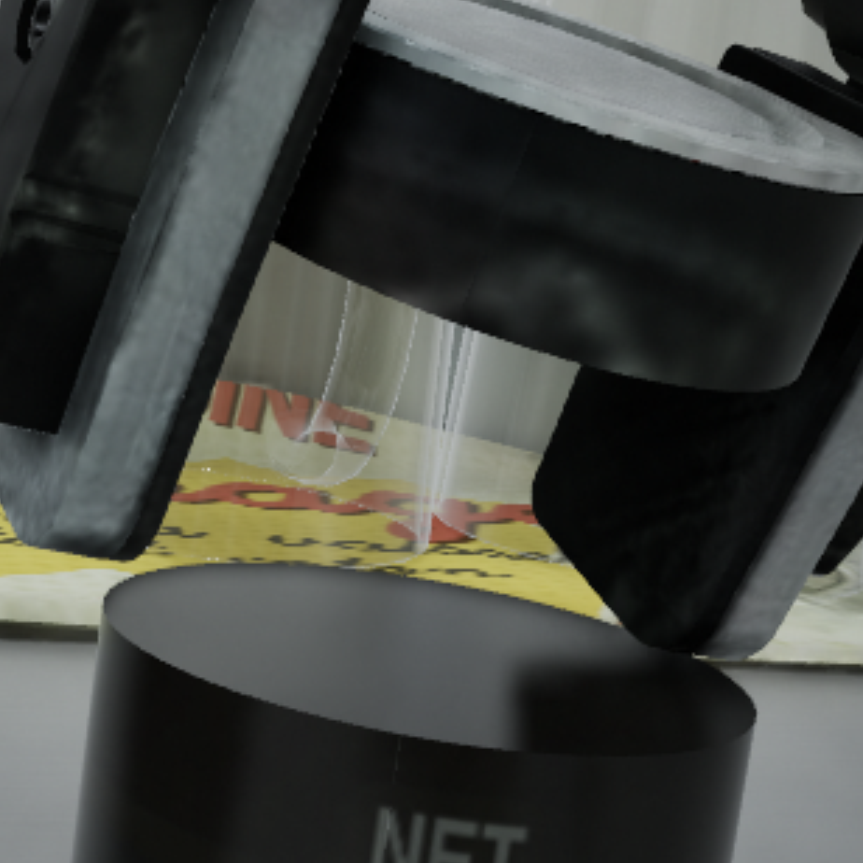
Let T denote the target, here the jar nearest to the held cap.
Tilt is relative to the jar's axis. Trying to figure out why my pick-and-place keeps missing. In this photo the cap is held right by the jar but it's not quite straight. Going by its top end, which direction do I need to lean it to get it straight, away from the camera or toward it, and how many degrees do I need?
Away from the camera, 10°

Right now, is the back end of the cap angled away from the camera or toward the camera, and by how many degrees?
Toward the camera, 10 degrees

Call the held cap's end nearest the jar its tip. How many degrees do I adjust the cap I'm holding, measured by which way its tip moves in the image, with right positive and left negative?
13°

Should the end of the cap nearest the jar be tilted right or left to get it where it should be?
right

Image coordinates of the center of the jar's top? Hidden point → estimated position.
(418, 644)

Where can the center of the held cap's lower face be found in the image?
(474, 241)

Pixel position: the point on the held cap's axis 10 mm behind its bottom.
(535, 89)

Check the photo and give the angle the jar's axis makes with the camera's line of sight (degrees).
76°

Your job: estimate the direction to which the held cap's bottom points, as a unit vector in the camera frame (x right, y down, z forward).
[-0.28, 0.90, 0.33]

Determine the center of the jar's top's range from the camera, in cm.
13.2 cm

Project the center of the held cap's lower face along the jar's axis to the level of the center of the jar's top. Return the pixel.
(415, 643)

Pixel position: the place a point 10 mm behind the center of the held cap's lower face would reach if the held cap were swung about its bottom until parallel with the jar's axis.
(497, 79)
